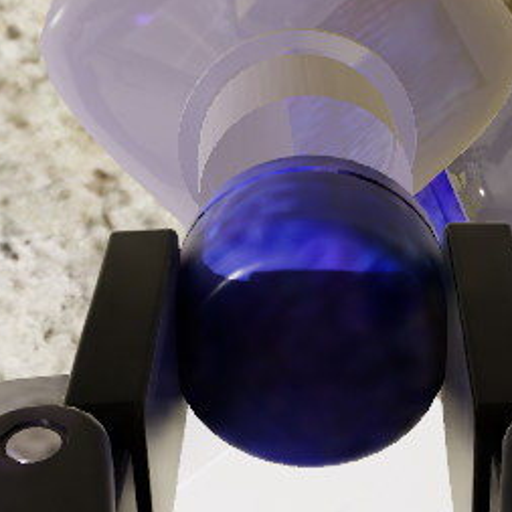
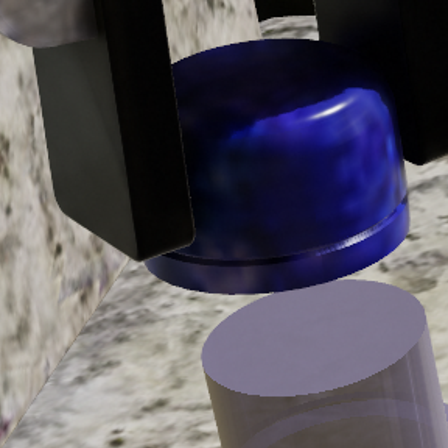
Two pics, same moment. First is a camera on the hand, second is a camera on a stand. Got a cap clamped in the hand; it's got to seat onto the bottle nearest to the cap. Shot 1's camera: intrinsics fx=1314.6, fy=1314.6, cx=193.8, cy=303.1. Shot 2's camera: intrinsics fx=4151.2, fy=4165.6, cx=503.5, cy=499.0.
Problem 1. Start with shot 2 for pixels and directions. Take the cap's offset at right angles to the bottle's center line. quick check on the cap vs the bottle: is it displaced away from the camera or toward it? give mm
away from the camera, 4.8 mm
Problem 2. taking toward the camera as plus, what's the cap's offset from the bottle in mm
-4.8 mm
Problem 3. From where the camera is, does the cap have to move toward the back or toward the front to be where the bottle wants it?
front
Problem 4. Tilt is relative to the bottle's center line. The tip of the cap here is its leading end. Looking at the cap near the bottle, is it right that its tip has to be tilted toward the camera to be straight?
No
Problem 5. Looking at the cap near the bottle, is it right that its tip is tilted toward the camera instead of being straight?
Yes
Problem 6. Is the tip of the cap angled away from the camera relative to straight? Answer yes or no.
no
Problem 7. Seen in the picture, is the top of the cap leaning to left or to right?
right
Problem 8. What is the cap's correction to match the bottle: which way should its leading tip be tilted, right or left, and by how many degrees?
Right, 4 degrees
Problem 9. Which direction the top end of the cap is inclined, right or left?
It is inclined to the right.
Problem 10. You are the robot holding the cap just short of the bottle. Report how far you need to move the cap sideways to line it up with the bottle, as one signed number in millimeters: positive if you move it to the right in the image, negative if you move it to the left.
+1.6 mm
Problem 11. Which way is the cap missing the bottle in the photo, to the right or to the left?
It's missing it to the left.
